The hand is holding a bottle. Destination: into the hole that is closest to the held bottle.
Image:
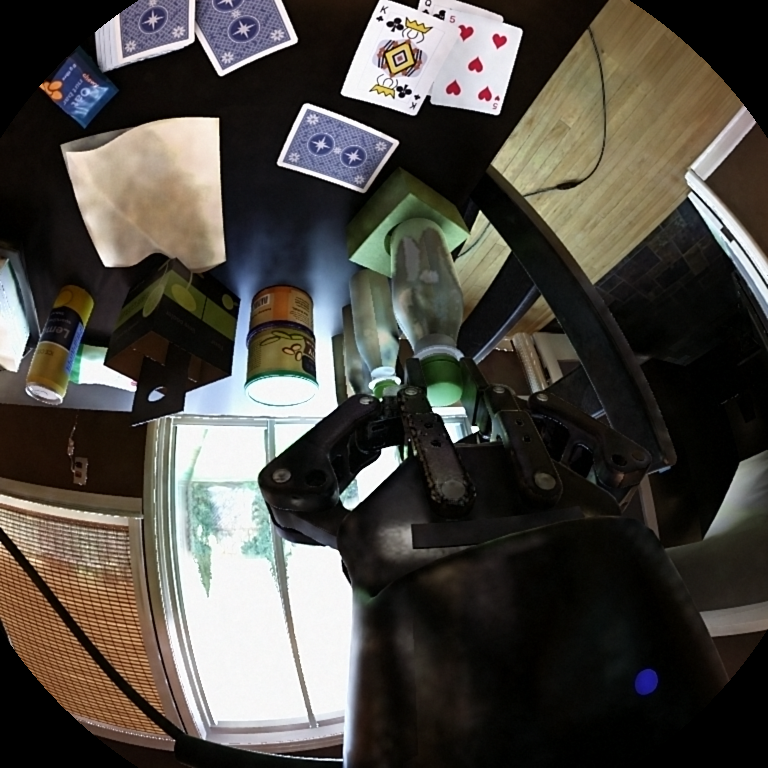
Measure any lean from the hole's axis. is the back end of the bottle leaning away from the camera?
no
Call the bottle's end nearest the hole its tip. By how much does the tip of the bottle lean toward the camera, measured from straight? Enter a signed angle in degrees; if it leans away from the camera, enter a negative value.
-14°
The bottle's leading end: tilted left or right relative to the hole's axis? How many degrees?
right, 4 degrees
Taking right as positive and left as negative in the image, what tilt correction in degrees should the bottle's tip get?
-4°
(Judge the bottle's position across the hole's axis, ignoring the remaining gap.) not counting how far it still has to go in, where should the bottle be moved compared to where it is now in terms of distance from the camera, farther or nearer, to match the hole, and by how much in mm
farther, 3 mm
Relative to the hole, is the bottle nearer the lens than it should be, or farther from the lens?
Nearer
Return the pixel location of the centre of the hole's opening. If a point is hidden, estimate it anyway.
(411, 241)
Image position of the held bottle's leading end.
(418, 242)
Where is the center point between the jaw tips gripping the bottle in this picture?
(438, 373)
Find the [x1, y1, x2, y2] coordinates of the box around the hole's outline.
[383, 219, 437, 260]
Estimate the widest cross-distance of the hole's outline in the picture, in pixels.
55 px
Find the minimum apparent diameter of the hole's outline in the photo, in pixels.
40 px
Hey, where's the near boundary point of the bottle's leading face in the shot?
(410, 218)
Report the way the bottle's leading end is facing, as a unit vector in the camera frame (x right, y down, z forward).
[0.00, -0.81, 0.59]
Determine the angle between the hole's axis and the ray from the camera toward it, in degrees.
41 degrees
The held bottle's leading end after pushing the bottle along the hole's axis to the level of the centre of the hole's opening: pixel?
(416, 237)
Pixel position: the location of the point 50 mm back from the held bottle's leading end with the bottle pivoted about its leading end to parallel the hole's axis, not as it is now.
(431, 281)
